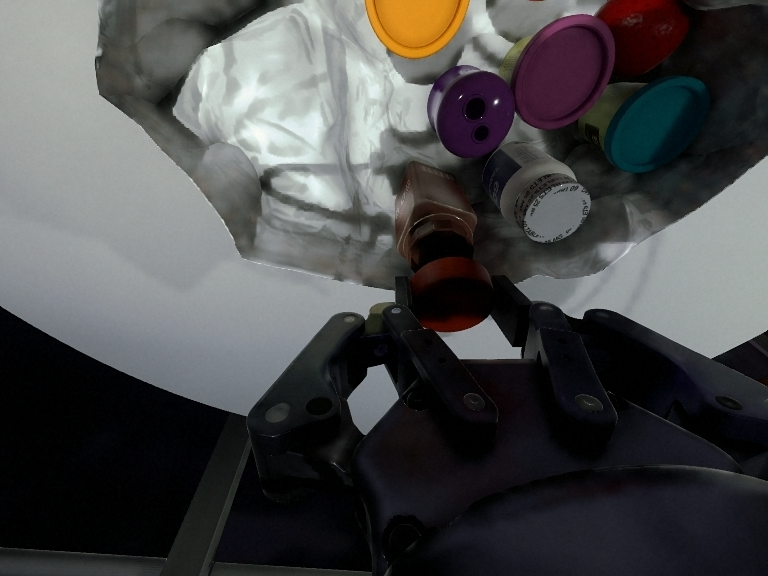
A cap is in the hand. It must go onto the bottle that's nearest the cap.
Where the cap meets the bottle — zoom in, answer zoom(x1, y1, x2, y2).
zoom(360, 210, 500, 350)
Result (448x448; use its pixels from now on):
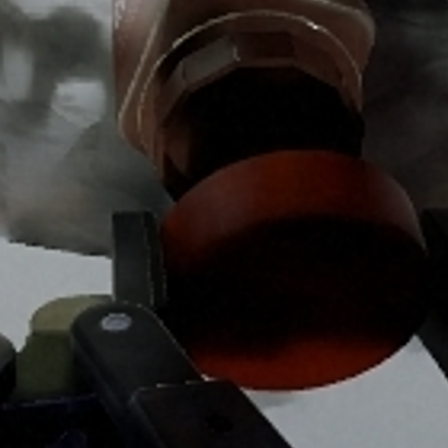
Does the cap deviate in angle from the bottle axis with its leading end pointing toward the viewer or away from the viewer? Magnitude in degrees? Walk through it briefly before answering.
If it were straight, the cap would be seen about 40° from end-on
It's seen about 45° from end-on
Its back end leans 45 - 40 = 5° away from the viewer, so its leading end points toward the viewer
Answer: 5° toward
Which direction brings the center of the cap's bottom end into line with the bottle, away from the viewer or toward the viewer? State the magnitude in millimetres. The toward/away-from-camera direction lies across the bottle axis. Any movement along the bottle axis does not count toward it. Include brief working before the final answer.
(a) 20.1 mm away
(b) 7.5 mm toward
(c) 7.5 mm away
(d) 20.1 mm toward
Leading end at [283, 249], bottle at [258, 152]
Gap along the axis ≈ 19.4 mm
Pushed straight on, it lands at [266, 184]
Its miss has a component of 33.6 px away from the viewer
Scale that way ≈ 4.46 px/mm
Offset = 33.6 / 4.46 = 7.5 mm
Answer: b
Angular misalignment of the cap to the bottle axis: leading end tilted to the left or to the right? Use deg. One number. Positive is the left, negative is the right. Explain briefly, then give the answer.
Leading end at [283, 249]
10 mm back along its center line: [292, 292]
If it were straight, that would be at [293, 288]
The difference has a component of 1.8 px to the left
At about 6.29 px/mm, that's 1.8 / 6.29 = 0.3 mm
Its back end leans asin(0.3 / 10) = 2° that way, so its leading end points to the right
Answer: -2
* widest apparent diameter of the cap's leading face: 264 px
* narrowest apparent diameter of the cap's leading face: 182 px
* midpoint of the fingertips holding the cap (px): [276, 255]
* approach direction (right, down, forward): [0.01, -0.62, 0.78]
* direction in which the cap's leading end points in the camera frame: [0.01, -0.69, 0.72]
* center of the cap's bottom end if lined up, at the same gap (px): [275, 215]
